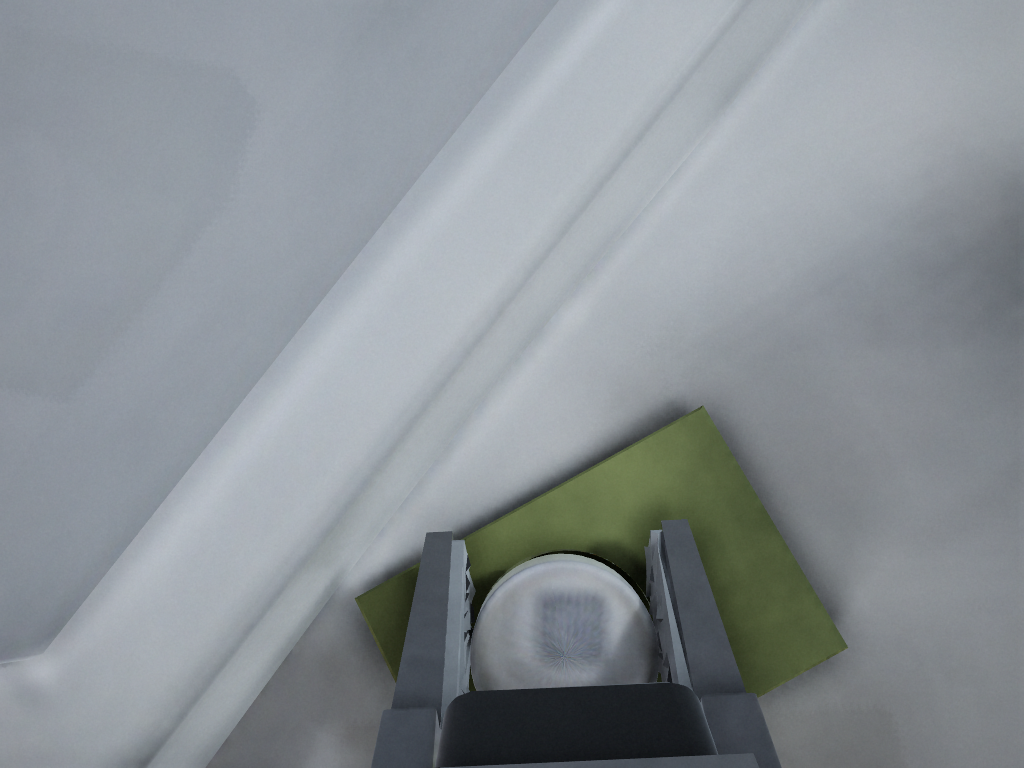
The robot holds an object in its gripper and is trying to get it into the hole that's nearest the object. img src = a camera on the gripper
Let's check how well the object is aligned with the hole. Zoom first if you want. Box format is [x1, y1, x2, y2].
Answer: [340, 408, 700, 768]
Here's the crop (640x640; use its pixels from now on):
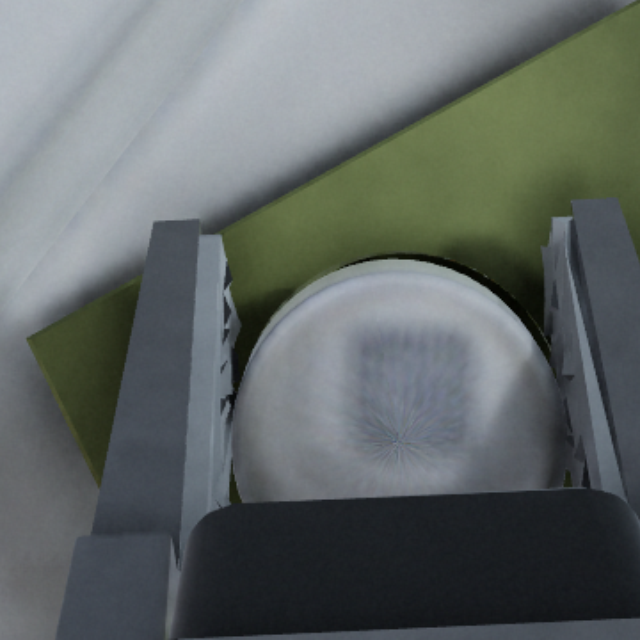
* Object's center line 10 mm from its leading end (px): [398, 435]
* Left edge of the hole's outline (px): [238, 416]
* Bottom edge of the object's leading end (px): [397, 582]
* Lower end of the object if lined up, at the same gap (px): [397, 421]
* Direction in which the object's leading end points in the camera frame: [0.03, 0.11, 0.99]
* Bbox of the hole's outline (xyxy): [239, 251, 567, 588]
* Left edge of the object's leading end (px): [238, 419]
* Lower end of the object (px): [396, 418]
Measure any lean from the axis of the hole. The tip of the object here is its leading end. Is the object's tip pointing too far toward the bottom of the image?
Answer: No
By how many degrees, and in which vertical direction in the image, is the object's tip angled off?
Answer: 5° up
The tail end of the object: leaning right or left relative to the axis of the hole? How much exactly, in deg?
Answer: Right, 4°
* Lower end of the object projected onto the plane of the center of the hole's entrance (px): [400, 414]
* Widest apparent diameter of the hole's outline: 340 px
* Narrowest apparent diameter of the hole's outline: 326 px
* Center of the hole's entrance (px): [401, 417]
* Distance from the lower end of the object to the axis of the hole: 0.3 mm
